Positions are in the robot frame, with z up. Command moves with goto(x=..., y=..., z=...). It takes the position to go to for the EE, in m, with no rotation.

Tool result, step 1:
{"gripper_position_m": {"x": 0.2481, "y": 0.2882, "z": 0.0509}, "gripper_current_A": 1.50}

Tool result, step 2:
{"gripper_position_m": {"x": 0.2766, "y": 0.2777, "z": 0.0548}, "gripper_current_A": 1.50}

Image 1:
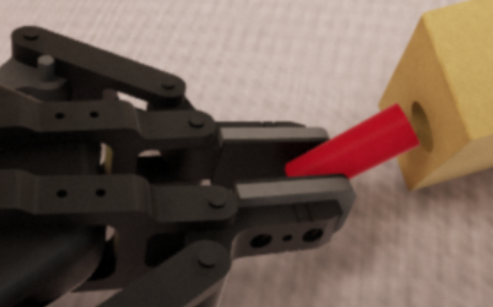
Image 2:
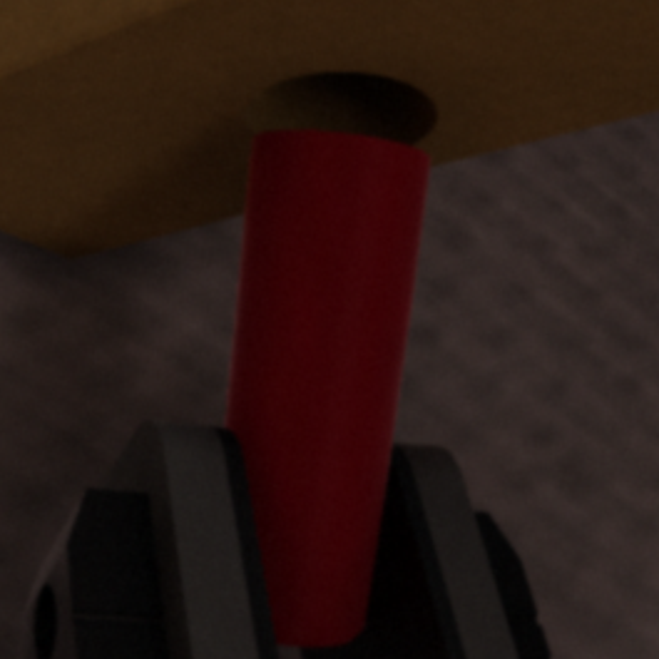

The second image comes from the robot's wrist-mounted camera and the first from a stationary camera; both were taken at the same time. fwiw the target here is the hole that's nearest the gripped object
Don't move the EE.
goto(x=0.2766, y=0.2777, z=0.0548)
